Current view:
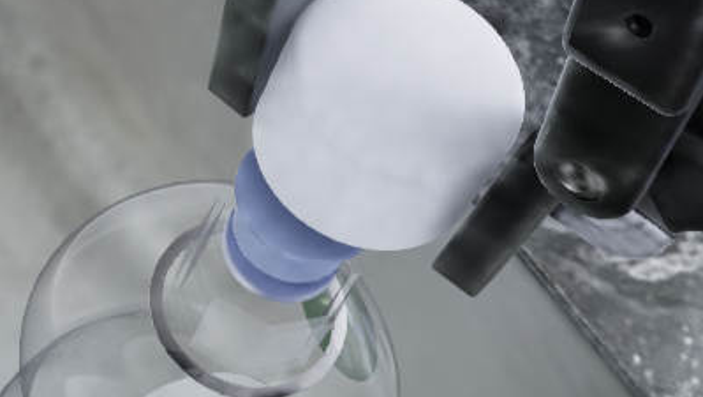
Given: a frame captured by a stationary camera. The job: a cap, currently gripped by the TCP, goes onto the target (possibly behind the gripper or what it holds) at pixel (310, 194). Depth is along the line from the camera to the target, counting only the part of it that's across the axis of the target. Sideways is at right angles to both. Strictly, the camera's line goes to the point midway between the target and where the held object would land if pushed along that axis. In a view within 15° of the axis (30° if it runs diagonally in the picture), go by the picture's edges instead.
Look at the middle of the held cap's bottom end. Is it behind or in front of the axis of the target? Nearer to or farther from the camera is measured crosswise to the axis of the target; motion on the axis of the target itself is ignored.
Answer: Behind
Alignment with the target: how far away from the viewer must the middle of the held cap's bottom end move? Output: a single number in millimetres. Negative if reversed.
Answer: -9.8
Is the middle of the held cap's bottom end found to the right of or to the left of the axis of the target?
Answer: Right
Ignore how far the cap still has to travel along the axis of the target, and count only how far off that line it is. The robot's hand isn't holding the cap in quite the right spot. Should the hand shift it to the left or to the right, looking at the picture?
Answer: It should shift it to the left.
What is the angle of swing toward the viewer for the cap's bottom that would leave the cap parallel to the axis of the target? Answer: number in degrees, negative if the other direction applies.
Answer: -0.7
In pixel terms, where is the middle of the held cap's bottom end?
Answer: [364, 149]
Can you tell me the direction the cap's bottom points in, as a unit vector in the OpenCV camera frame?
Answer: [-0.20, 0.44, 0.88]
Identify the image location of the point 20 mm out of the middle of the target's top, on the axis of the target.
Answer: [357, 107]
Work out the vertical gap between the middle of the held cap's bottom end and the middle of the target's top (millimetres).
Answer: 1.7 mm
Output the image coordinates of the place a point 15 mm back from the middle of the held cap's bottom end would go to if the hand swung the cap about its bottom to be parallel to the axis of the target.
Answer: [403, 84]
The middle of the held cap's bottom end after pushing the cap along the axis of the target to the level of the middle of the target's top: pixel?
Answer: [360, 156]
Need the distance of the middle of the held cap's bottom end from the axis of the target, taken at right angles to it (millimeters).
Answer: 10.4 mm
